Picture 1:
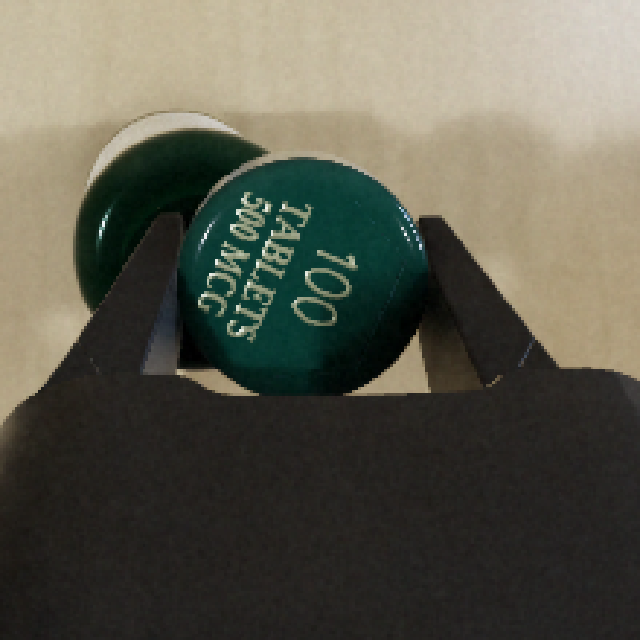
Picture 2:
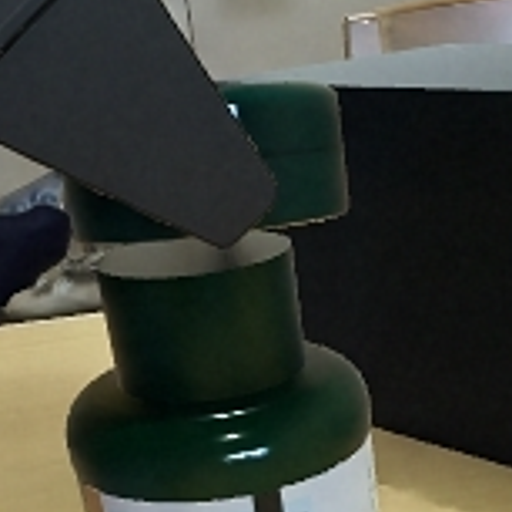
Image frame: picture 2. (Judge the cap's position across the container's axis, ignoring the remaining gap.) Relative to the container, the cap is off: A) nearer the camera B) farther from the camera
A
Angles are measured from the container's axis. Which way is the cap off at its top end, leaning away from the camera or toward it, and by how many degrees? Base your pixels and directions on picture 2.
Away from the camera, 8°
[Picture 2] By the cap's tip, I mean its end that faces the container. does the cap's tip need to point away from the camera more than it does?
yes
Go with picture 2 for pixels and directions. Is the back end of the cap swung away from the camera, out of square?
Yes
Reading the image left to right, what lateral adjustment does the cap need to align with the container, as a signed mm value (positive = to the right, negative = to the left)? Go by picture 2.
-3.7 mm
